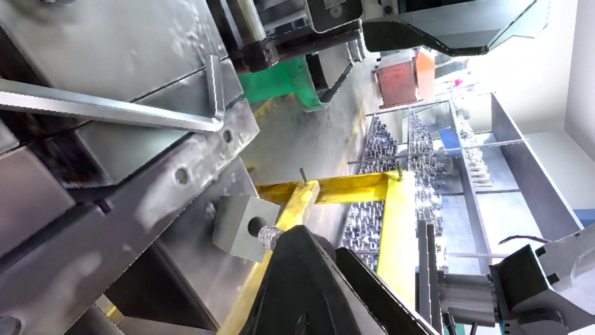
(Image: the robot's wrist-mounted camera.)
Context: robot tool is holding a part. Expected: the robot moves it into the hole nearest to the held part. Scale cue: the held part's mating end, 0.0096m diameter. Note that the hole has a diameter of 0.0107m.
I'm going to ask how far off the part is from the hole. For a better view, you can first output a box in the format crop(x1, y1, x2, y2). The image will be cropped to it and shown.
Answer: crop(210, 190, 310, 290)
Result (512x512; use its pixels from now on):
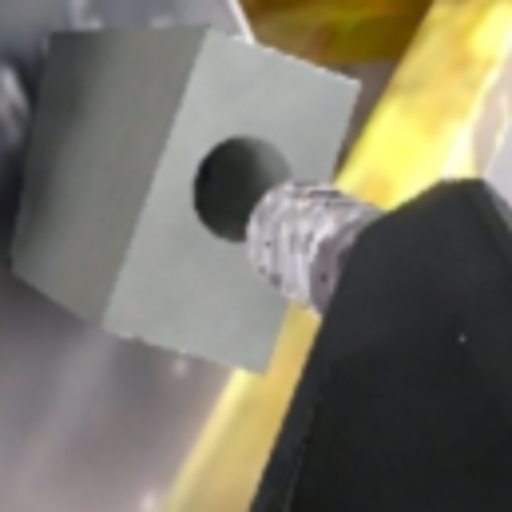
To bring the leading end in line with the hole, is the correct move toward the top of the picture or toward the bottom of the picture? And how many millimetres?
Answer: Up, 2.6 mm
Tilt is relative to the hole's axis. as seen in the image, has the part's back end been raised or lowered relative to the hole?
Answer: it's been lowered.
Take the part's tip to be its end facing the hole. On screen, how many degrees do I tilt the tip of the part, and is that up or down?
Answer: 4°, down
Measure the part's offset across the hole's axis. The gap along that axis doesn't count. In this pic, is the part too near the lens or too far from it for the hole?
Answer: Too near
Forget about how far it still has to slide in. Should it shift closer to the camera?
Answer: No
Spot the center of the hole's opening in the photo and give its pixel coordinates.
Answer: (243, 188)
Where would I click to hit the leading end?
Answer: (296, 233)
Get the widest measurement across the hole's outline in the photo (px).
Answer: 109 px
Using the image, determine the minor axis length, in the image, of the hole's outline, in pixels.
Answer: 98 px
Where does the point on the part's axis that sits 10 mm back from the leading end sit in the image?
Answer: (335, 254)
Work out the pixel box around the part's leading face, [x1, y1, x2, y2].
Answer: [243, 177, 347, 288]
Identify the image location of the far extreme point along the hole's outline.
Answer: (290, 202)
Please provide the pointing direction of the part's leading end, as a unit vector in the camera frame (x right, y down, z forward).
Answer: [-0.41, 0.04, 0.91]
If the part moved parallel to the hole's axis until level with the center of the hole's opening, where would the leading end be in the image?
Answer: (213, 208)
